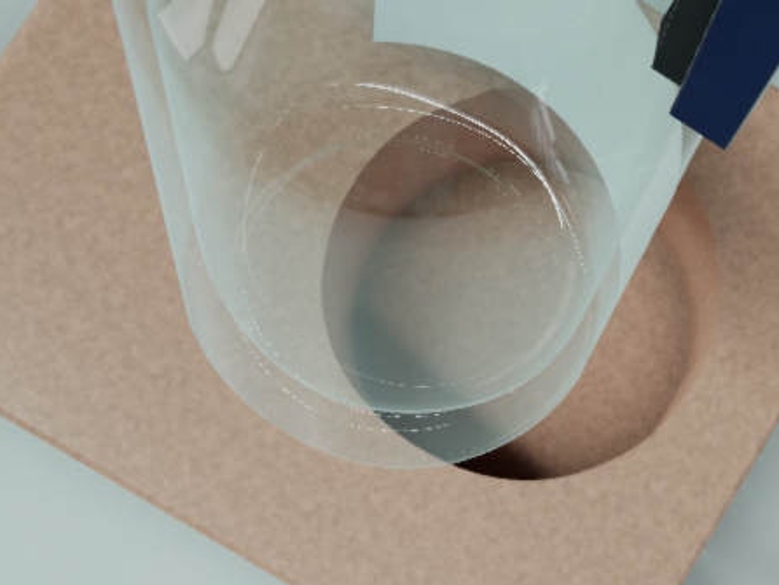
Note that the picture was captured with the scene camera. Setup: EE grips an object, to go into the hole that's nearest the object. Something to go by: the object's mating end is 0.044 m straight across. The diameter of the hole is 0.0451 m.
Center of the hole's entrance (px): (524, 284)
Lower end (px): (399, 281)
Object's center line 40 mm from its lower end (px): (425, 66)
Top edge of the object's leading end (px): (399, 104)
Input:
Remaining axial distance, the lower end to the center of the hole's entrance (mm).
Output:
Hard to tell when looking along the axis: roughly 2 to 18 mm. A side view would settle it.
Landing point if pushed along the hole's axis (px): (403, 292)
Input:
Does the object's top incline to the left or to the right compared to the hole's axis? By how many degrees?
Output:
Right, 8 degrees
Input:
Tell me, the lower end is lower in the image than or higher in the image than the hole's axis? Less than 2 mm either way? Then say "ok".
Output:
ok
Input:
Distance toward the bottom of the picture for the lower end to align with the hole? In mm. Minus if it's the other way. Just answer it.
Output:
-1
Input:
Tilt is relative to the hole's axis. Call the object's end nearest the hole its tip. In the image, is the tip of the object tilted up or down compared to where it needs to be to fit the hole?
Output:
down
